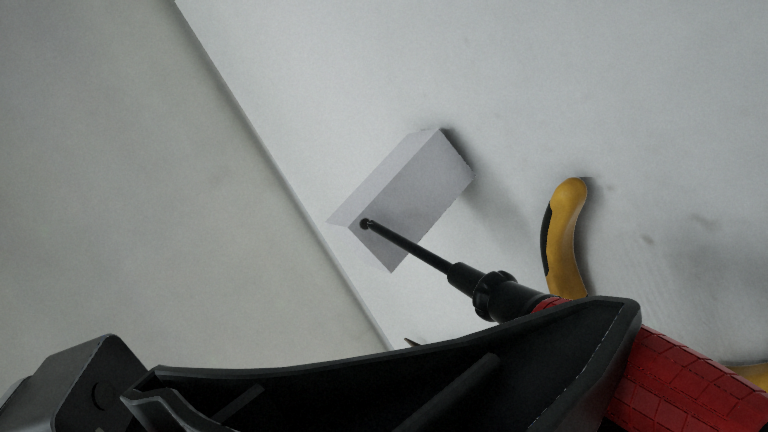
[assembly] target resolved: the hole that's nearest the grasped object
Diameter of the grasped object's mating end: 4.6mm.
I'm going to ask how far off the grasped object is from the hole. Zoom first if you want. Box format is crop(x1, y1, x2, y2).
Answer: crop(310, 160, 410, 260)
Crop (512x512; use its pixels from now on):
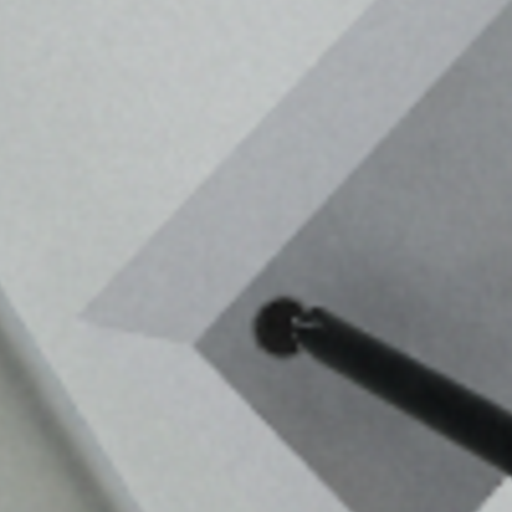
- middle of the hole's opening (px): [283, 327]
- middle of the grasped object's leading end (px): [297, 321]
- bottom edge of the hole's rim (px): [277, 356]
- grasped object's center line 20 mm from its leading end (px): [402, 381]
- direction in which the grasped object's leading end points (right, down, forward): [-0.46, -0.24, 0.86]
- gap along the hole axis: 10 mm
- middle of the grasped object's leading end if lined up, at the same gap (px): [327, 336]
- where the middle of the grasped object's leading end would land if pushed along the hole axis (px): [254, 313]
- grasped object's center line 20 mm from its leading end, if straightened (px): [392, 338]
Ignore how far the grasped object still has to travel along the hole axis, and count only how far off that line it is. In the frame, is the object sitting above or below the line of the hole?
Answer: Above
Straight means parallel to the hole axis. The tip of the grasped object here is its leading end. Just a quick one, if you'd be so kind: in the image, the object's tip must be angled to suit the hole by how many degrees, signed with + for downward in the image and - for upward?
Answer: +10°
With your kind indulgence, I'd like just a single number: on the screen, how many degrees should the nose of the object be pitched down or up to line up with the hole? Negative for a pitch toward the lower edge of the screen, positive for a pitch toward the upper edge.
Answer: -10°
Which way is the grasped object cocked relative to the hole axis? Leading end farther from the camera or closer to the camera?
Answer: closer
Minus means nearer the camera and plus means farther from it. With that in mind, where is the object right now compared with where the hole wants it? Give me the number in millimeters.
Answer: -3 mm
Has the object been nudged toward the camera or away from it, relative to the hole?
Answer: Toward it
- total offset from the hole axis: 3 mm
